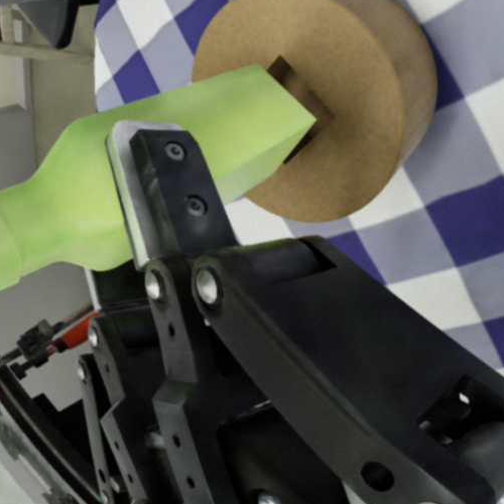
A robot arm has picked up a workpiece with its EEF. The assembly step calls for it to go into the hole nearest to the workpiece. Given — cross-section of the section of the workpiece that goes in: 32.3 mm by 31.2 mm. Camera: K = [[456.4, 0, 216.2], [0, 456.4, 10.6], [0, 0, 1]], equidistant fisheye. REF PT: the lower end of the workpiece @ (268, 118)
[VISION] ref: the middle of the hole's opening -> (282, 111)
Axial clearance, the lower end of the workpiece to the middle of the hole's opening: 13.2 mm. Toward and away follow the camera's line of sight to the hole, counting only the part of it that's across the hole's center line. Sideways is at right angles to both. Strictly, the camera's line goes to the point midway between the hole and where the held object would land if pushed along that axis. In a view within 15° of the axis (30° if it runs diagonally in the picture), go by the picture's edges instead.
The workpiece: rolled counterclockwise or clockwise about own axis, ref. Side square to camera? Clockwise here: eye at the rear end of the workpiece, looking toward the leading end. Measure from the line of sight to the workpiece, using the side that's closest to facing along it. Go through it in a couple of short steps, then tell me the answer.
Across its leading end, its midline runs from (242, 92) to (296, 145)
Square to the camera, that would run from (250, 83) to (287, 152)
So it's rolled about 21° counterclockwise
So: counterclockwise
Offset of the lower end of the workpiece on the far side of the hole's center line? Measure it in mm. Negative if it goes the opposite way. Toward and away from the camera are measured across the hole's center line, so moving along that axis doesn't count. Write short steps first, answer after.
Leading end at (268, 118), hole at (282, 111)
Gap along the axis ≈ 13.2 mm
Pushed straight in, it lands at (287, 108)
Its miss has a component of 4.9 px towards the camera
Scale that way ≈ 1.99 px/mm
Offset = 4.9 / 1.99 = 2.5 mm
So: -2.5
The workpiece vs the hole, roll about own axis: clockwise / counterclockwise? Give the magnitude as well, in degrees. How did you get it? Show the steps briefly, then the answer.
Across its leading end, its midline runs from (242, 92) to (296, 145)
Matched to the hole, that would run from (244, 89) to (294, 148)
So it's rolled about 6° counterclockwise
So: 6 degrees counterclockwise
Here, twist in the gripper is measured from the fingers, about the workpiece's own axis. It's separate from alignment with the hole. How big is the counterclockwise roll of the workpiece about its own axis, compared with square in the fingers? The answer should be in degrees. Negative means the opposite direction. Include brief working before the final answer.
Across its leading end, its midline runs from (242, 92) to (296, 145)
Square in the fingers, that would run from (243, 90) to (295, 147)
So it's rolled about 3° counterclockwise
So: 3
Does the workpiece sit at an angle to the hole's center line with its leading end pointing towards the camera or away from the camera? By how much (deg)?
0 degrees
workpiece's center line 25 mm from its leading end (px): (228, 139)
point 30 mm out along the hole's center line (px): (238, 135)
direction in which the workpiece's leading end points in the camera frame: [0.64, -0.11, 0.76]
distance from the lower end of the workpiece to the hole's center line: 2.5 mm
